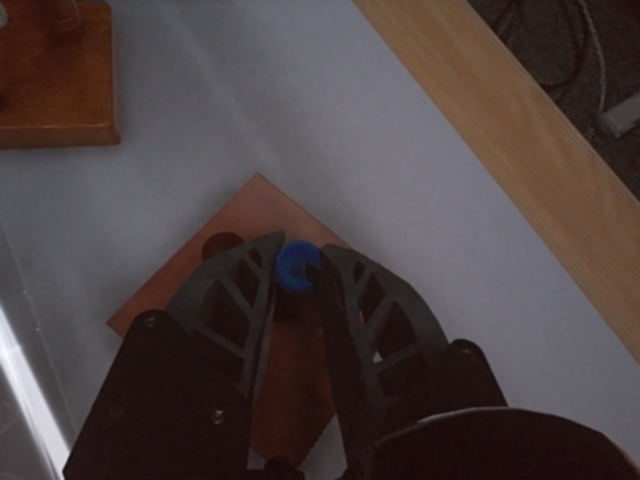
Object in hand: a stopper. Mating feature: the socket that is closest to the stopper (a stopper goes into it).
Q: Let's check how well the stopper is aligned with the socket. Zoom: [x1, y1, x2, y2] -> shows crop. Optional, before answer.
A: [210, 210, 360, 360]
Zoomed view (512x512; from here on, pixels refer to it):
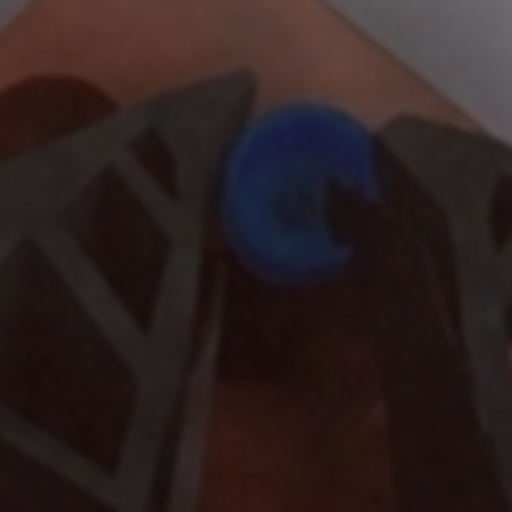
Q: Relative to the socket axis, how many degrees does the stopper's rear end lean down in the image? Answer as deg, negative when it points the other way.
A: 0
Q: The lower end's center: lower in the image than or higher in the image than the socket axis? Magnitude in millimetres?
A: higher, 7 mm
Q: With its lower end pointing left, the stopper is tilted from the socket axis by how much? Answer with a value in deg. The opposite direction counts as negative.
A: 0
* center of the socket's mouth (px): [241, 302]
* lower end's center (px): [284, 234]
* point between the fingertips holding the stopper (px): [305, 161]
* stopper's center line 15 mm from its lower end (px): [303, 196]
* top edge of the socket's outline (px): [244, 225]
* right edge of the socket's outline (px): [320, 305]
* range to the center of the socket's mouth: 15.4 cm
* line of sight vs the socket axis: 12 degrees
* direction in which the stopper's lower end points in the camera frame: [-0.19, 0.33, 0.92]
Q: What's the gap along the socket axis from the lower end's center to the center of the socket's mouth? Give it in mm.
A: Can't tell exactly from nearly end-on: about 0 to 12 mm. A look from the side would settle it.
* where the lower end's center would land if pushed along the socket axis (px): [281, 239]
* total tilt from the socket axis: 1 degree
